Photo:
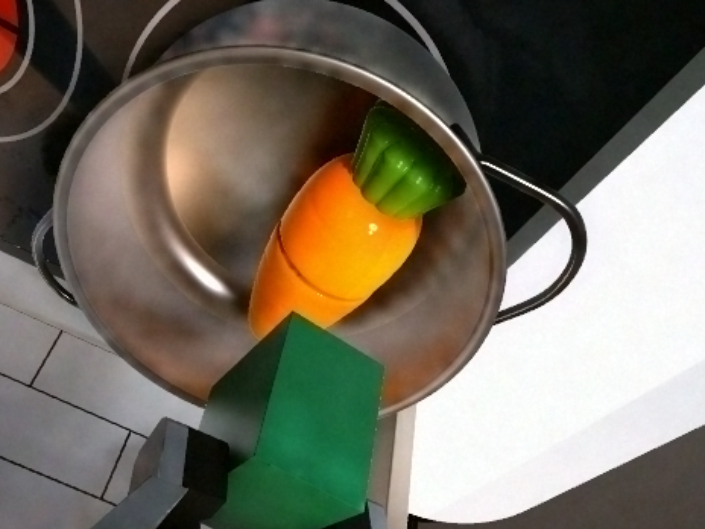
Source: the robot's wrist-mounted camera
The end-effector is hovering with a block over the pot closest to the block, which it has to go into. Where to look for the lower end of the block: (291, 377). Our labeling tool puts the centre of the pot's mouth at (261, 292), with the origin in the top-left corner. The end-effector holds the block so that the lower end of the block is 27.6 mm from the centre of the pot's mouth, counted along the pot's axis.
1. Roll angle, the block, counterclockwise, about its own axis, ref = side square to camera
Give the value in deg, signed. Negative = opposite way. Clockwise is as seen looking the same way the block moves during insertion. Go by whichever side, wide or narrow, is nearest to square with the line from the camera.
-26
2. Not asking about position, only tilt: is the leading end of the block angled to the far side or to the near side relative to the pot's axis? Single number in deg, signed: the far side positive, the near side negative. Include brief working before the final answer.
If it were straight, the block would be seen about 48° from end-on
It's seen about 52° from end-on
Its rear end leans 52 - 48 = 4° to the far side, so its leading end points to the near side
So: -4
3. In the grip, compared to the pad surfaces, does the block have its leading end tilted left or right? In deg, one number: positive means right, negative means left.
5
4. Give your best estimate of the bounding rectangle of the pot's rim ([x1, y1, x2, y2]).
[62, 64, 492, 424]
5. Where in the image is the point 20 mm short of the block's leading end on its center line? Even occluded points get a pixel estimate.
(274, 444)
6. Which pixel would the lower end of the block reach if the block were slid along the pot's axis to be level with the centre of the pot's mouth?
(309, 302)
